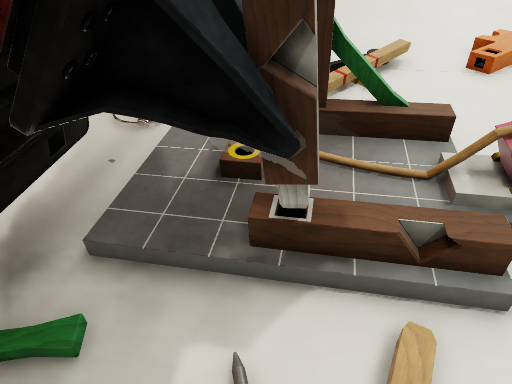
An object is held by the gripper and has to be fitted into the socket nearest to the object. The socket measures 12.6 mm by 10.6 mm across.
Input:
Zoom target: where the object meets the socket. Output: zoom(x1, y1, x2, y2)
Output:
zoom(240, 140, 350, 250)
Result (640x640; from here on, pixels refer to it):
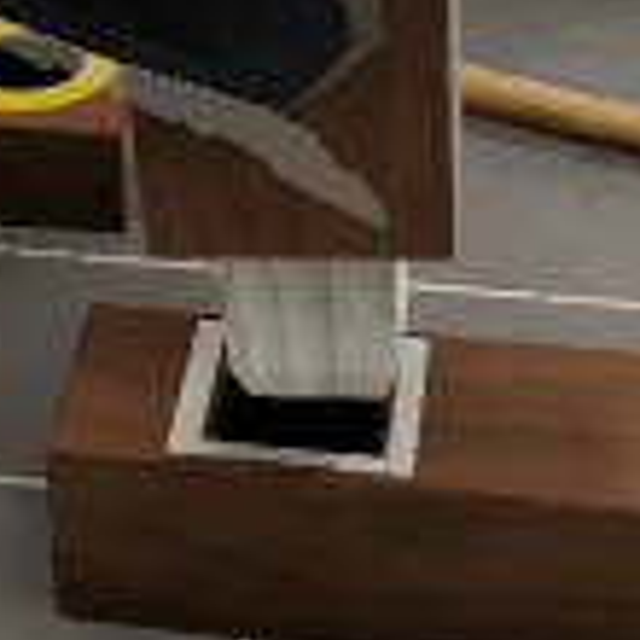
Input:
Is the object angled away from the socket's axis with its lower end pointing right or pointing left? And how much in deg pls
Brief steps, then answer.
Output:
Lower end at (322, 363)
20 mm back along its center line: (306, 133)
If it were straight, that would be at (329, 133)
The difference has a component of 23.2 px left
At about 15.05 px/mm, that's 23.2 / 15.05 = 1.5 mm
Its rear end leans asin(1.5 / 20) = 4° that way, so its lower end points right
Answer: Right, 4 deg
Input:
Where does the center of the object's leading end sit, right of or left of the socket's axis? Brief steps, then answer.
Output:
Lower end at (322, 363), socket at (301, 394)
Gap along the axis ≈ 6.0 mm
Pushed straight in, it lands at (320, 425)
Its miss has a component of 20.3 px right
Scale that way ≈ 13.4 px/mm
Offset = 20.3 / 13.4 = 1.5 mm
Answer: Right
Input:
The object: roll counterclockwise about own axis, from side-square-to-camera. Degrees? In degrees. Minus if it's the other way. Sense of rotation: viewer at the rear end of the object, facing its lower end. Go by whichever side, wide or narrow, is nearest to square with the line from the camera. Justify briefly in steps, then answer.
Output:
Across its lower end, its midline runs from (250, 362) to (395, 364)
Square to the camera, that would run from (249, 368) to (395, 358)
So it's rolled about 7° clockwise
Answer: -7
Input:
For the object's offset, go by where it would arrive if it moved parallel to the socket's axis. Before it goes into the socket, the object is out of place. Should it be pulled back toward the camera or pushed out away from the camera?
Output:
Pushed out
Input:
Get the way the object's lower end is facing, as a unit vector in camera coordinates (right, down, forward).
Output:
[0.12, 0.79, 0.61]
